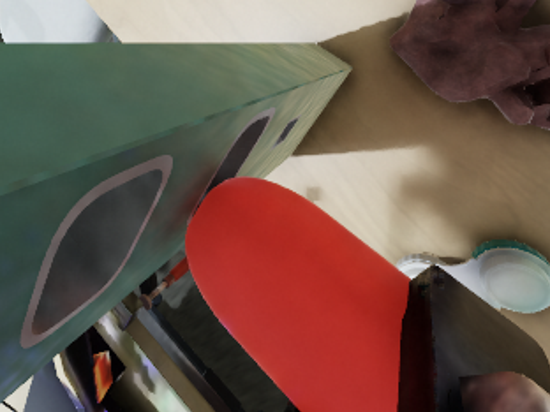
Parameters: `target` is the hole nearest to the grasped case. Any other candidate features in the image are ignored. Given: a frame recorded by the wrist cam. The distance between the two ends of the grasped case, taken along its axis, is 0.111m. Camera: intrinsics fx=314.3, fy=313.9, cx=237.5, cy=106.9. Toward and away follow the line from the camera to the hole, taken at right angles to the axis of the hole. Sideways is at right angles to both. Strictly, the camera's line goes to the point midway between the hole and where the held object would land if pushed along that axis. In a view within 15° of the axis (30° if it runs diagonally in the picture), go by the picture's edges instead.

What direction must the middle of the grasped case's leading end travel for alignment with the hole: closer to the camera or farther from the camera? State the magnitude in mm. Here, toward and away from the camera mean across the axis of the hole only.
Unclear from this view: somewhere between 0 mm and 10 mm farther. I'd look again from closer, or from another side.
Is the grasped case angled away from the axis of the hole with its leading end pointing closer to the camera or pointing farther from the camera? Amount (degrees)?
closer, 1°
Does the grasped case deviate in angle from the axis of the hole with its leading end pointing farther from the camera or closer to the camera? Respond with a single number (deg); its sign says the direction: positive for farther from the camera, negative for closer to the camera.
-1
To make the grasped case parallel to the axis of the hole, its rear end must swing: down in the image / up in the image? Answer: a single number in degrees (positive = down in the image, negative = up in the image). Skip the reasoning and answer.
1
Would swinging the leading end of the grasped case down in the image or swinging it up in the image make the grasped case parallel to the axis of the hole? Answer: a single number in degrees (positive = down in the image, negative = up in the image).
-1
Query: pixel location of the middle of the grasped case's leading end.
(203, 205)
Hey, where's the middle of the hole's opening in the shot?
(230, 168)
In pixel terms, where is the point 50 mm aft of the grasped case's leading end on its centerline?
(368, 359)
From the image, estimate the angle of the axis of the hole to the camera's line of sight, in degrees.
77°
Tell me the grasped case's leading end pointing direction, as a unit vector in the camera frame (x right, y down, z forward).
[-0.76, -0.58, 0.30]
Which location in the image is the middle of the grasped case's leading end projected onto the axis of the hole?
(237, 173)
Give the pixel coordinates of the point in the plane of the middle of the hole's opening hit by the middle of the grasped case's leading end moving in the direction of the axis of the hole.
(196, 198)
